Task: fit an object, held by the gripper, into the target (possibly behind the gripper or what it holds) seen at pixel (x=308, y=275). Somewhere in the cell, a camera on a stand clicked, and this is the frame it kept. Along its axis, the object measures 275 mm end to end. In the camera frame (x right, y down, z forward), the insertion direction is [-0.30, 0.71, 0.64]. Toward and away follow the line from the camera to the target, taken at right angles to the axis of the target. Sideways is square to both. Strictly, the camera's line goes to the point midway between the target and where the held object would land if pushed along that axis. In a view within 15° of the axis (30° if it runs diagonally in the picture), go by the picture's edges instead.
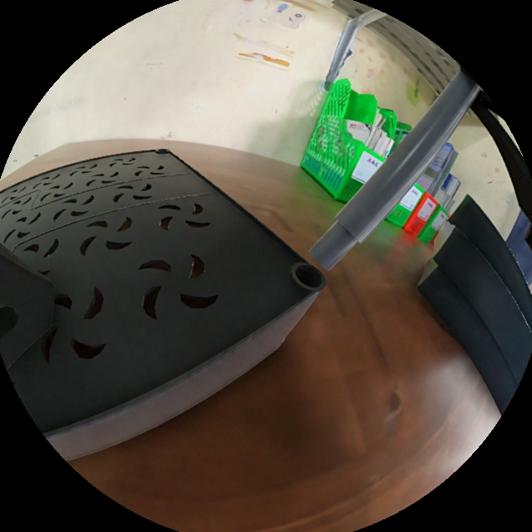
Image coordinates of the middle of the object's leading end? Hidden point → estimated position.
(319, 260)

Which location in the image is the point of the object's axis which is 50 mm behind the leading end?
(395, 177)

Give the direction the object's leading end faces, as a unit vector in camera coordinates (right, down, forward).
[-0.61, 0.68, 0.41]

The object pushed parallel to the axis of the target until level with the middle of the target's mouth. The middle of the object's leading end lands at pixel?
(314, 268)

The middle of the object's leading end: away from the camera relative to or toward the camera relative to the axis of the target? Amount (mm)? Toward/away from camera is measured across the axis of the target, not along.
away, 6.8 mm

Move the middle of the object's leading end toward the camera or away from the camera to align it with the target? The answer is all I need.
toward

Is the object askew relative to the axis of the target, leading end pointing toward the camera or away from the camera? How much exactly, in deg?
toward, 18.7°

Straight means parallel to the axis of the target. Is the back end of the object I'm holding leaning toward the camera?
No.

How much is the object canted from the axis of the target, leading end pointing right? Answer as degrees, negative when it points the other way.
-12.4

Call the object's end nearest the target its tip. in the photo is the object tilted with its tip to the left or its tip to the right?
left
